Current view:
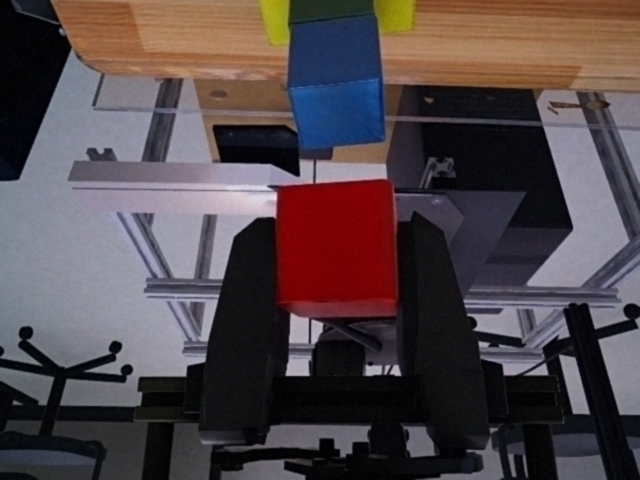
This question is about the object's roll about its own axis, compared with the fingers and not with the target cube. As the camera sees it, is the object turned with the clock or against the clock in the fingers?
against
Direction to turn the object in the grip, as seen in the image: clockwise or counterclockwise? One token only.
clockwise
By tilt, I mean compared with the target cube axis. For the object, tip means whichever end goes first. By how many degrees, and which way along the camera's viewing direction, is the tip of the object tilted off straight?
15° toward the camera
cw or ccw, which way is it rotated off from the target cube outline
ccw
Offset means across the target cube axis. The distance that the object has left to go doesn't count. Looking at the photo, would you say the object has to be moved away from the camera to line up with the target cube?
Yes
